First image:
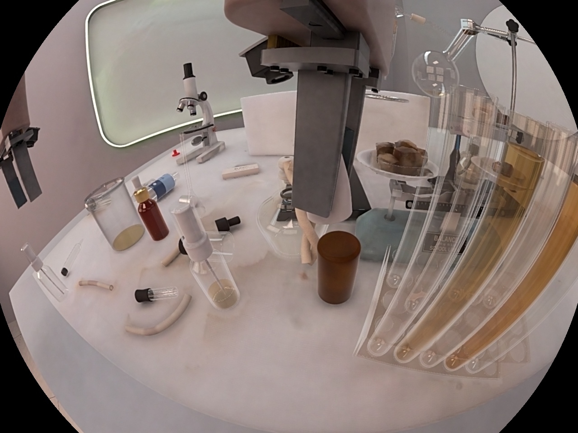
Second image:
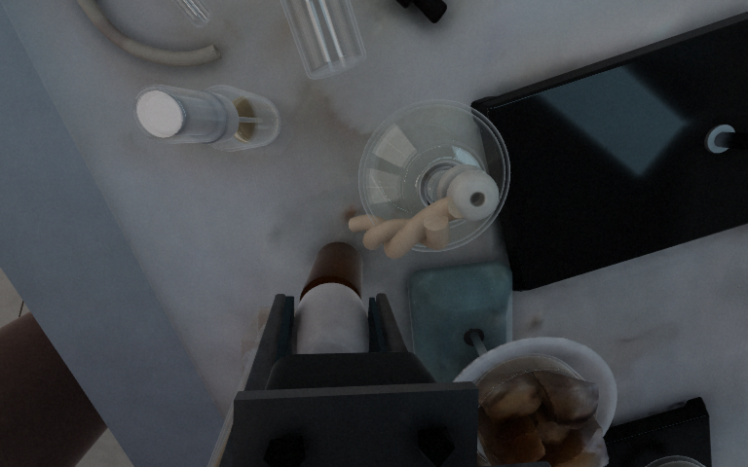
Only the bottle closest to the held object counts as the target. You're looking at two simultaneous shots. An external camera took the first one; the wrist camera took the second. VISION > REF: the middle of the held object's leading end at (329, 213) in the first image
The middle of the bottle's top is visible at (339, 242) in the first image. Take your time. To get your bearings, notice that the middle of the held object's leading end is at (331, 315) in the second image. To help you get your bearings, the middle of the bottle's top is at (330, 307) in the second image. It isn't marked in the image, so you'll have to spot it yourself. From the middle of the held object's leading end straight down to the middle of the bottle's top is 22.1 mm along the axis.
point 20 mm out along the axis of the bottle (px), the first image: (340, 219)
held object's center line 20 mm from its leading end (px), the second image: (331, 334)
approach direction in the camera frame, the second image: [-0.04, -0.29, 0.96]
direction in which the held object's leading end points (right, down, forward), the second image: [-0.12, -0.13, 0.98]
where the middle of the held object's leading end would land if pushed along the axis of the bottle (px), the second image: (334, 292)
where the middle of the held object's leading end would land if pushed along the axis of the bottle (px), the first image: (329, 238)
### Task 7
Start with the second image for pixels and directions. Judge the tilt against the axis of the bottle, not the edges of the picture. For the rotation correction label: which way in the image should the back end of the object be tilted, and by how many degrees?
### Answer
Left, 3°
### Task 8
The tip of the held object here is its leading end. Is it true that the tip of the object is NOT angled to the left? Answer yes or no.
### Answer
no
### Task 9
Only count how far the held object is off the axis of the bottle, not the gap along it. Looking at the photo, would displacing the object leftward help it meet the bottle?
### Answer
Yes
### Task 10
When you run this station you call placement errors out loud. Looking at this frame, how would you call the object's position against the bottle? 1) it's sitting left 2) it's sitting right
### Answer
2
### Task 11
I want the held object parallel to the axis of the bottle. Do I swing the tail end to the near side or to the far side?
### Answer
far side
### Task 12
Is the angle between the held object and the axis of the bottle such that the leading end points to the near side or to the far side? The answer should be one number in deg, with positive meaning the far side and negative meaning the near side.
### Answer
10
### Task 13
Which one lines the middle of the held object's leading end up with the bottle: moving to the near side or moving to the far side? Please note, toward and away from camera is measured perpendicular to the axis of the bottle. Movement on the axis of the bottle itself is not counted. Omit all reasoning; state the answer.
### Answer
far side
